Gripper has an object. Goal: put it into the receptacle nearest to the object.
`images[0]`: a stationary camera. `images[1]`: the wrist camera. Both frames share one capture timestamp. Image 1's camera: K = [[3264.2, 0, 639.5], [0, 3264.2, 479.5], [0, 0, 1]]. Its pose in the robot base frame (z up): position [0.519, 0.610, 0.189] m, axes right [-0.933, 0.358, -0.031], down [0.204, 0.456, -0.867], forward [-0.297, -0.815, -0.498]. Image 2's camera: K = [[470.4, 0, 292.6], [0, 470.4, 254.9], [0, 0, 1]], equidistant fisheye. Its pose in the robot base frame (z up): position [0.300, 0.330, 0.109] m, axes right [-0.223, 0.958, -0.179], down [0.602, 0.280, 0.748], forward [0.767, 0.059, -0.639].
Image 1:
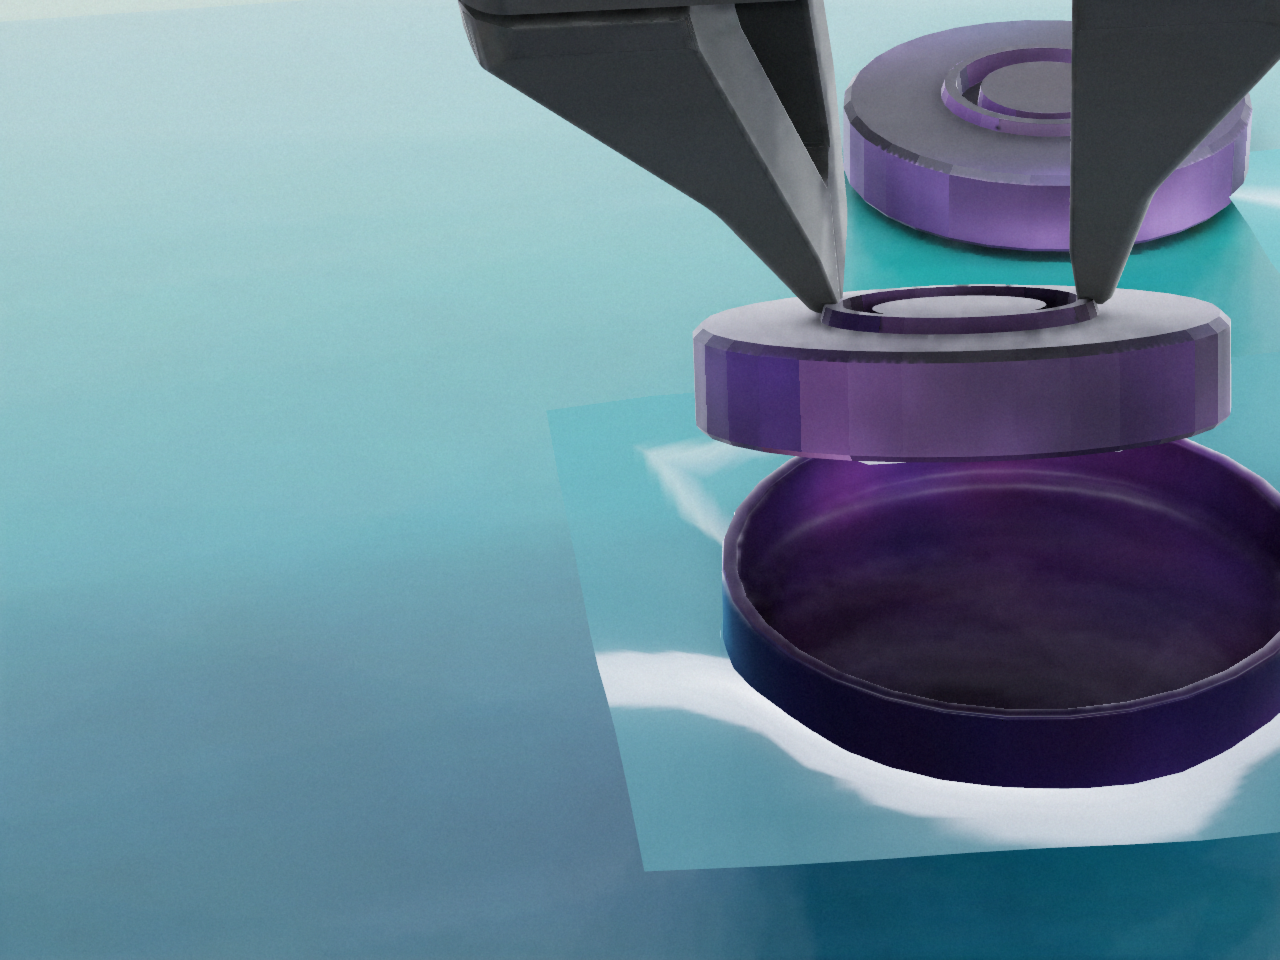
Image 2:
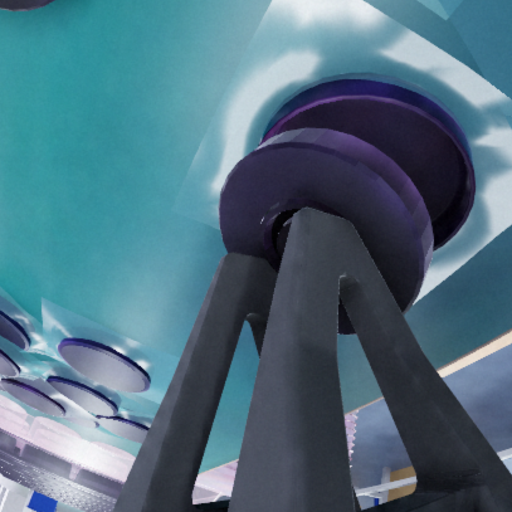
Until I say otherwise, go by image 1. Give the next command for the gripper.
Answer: Swing the object's rear end 3° right and 20° towards the camera, pivoting on its leading end. Move the object 6 mm right and 4 mm towards the camera. Then guide it straight in.
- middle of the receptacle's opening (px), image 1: [1018, 550]
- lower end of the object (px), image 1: [961, 431]
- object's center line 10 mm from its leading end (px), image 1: [959, 335]
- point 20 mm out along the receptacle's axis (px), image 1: [1024, 380]
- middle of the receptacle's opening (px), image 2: [362, 193]
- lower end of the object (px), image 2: [330, 226]
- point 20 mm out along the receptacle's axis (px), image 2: [356, 248]
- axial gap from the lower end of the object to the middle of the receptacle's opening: 12 mm
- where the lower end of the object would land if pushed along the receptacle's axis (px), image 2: [336, 196]
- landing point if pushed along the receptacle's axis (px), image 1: [959, 528]

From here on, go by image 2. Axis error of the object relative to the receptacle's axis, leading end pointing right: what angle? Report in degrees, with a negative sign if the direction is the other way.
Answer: 17

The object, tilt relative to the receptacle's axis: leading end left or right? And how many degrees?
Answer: 17° right
